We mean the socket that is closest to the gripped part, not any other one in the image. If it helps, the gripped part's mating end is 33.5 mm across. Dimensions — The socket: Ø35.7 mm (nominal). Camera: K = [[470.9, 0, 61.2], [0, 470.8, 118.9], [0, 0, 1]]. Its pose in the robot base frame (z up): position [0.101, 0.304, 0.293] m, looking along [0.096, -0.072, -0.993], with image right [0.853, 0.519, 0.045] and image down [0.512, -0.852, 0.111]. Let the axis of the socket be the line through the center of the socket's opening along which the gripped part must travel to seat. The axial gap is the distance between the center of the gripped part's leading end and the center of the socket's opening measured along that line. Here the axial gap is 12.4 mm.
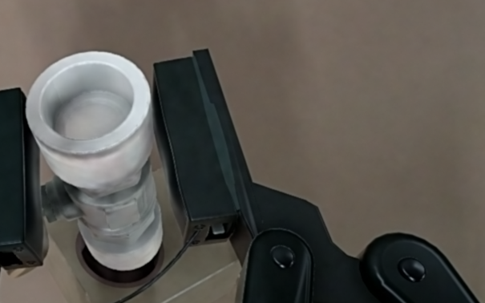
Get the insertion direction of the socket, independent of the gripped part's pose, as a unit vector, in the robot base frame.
[0.44, -0.70, -0.57]
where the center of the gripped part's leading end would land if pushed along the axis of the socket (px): (120, 248)
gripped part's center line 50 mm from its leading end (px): (109, 181)
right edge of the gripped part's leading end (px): (162, 238)
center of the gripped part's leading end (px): (123, 232)

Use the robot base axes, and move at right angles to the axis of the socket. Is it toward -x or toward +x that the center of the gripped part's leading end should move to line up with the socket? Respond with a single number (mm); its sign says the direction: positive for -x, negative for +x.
0

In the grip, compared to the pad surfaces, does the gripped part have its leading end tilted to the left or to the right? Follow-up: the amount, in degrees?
right, 1°
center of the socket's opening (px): (119, 247)

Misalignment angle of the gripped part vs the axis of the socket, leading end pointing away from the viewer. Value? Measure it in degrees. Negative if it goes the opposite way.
17

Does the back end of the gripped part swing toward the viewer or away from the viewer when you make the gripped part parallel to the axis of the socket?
away

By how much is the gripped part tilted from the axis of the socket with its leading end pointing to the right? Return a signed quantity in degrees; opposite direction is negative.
9

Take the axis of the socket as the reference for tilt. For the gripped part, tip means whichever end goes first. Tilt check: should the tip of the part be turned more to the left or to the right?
left
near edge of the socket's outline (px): (113, 282)

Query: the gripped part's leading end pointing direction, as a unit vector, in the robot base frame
[0.53, -0.42, -0.73]
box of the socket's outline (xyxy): [80, 215, 159, 283]

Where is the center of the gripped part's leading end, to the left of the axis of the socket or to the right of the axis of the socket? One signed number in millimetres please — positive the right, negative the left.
0

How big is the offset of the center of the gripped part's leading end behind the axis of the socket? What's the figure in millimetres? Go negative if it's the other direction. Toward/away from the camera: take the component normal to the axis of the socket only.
-1
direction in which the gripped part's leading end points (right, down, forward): [0.20, 0.55, 0.81]
